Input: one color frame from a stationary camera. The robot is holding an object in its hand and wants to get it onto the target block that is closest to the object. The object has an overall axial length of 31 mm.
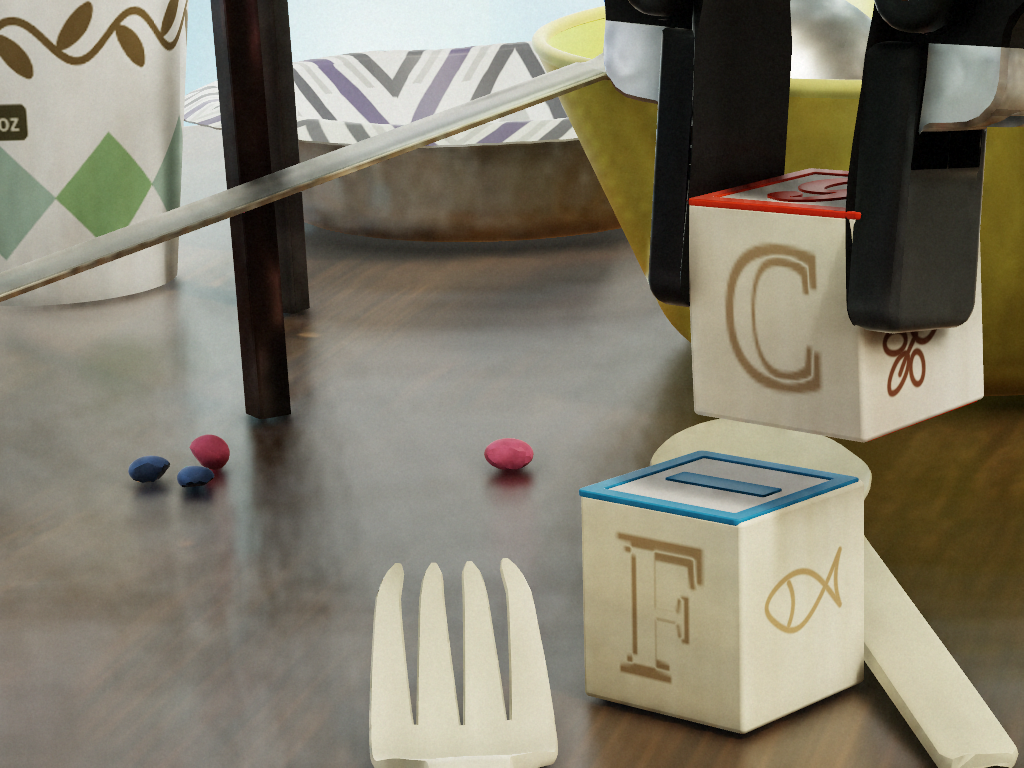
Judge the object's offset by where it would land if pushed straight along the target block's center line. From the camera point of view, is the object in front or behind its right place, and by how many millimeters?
In front, 4.4 mm

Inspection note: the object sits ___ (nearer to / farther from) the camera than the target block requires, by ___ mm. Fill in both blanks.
Nearer to, 4.4 mm

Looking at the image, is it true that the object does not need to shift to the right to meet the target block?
Yes
